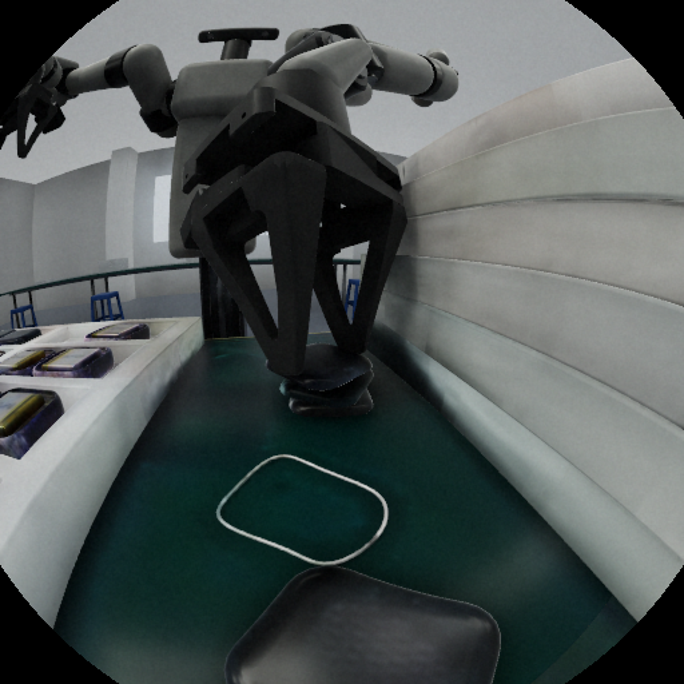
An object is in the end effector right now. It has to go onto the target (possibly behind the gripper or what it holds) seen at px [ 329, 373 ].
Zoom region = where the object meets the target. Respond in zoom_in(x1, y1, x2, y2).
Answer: zoom_in(260, 310, 440, 490)
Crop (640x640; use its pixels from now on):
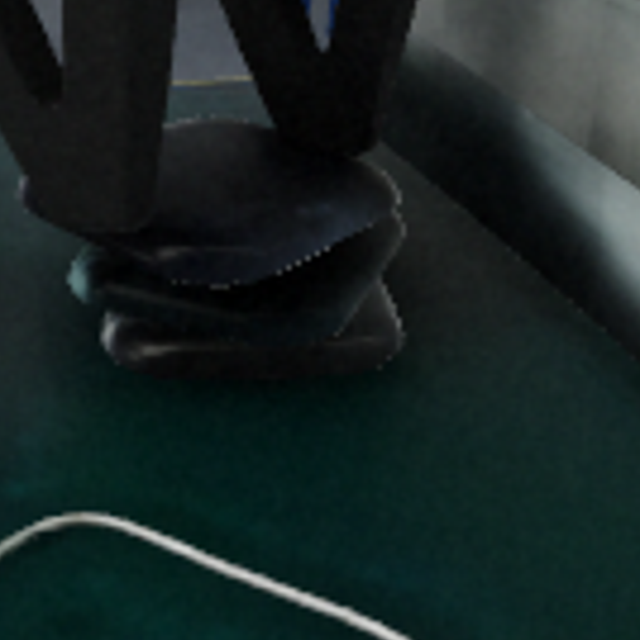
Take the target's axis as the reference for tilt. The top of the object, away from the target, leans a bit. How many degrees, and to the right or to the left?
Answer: 4.6° to the right
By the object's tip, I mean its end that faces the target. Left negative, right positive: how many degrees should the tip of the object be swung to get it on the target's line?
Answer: 4.6°
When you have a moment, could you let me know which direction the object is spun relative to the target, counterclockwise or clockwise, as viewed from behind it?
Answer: Clockwise
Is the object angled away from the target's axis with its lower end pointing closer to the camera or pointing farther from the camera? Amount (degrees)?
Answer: closer, 0.3°
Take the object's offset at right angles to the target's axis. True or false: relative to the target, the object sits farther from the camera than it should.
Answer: False
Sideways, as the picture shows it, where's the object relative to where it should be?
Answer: Too far left
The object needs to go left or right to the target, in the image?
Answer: Right
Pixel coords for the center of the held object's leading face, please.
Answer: [214, 196]
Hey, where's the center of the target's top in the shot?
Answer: [246, 226]
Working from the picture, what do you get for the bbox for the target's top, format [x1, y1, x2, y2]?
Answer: [55, 158, 407, 321]
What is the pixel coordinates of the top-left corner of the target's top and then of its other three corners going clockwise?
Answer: [55, 262], [199, 158], [407, 193], [314, 321]
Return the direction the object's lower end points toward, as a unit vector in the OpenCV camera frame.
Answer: [-0.11, 0.95, 0.30]
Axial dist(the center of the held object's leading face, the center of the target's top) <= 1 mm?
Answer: no
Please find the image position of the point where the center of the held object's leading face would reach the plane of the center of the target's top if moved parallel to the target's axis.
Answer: [214, 239]
